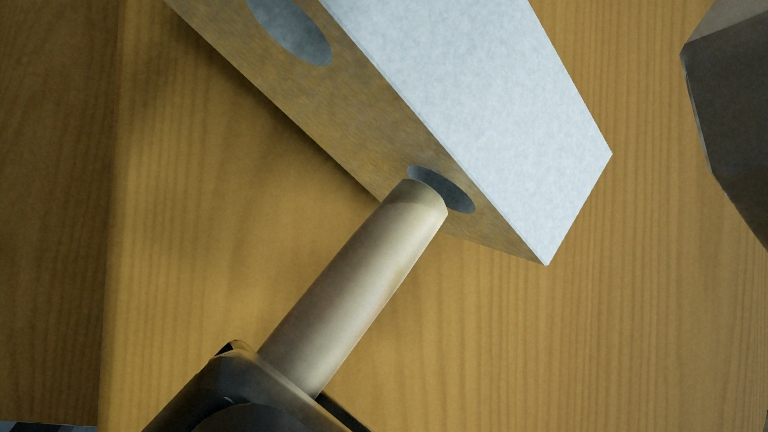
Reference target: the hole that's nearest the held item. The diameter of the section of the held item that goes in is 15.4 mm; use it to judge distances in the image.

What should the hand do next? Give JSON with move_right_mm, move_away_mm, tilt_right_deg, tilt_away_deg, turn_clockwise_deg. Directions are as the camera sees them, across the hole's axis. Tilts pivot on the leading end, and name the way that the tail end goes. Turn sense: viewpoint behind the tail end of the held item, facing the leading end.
{"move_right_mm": 2.1, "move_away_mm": 0.2, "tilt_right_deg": 4, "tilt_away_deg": 1, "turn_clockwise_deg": 0}

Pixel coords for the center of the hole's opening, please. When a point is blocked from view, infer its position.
[440, 190]

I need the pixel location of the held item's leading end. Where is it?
[428, 191]

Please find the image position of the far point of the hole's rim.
[433, 199]

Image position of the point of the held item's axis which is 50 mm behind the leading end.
[290, 368]

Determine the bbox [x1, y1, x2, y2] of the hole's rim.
[406, 165, 475, 213]

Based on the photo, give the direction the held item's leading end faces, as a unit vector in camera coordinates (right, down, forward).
[0.61, -0.76, 0.21]

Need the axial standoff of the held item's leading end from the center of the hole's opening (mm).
1.9 mm

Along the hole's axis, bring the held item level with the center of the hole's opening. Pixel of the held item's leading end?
[433, 185]
